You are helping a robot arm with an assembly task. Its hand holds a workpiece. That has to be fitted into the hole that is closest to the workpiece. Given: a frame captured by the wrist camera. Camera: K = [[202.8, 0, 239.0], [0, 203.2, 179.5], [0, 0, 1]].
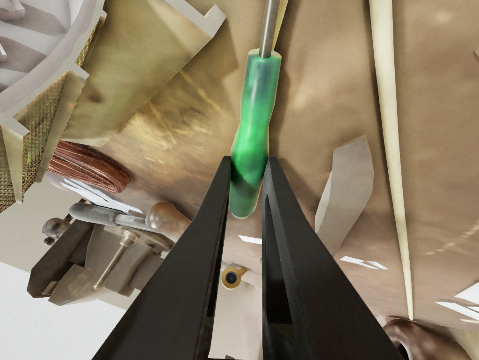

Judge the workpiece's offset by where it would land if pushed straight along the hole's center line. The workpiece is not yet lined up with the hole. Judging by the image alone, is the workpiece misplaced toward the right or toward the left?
Toward the left
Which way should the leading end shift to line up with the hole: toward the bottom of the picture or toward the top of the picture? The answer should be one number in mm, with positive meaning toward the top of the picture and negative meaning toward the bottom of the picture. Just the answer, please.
-7
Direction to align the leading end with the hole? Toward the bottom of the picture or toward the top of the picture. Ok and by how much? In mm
Down, 7 mm
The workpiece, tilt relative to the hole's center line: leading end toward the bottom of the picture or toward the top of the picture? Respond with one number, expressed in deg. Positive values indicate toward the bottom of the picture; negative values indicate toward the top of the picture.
4
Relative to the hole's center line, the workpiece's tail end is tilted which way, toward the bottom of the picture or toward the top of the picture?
Up
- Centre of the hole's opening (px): (231, 277)
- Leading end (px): (240, 210)
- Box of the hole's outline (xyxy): [225, 271, 236, 283]
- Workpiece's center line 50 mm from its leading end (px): (249, 156)
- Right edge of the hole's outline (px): (236, 277)
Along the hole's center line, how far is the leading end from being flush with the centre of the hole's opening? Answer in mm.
Hard to tell when looking along the axis: roughly 252 to 291 mm. A side view would settle it.
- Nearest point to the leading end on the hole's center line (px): (245, 221)
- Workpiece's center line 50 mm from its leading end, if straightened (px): (249, 162)
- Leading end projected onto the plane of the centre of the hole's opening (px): (229, 272)
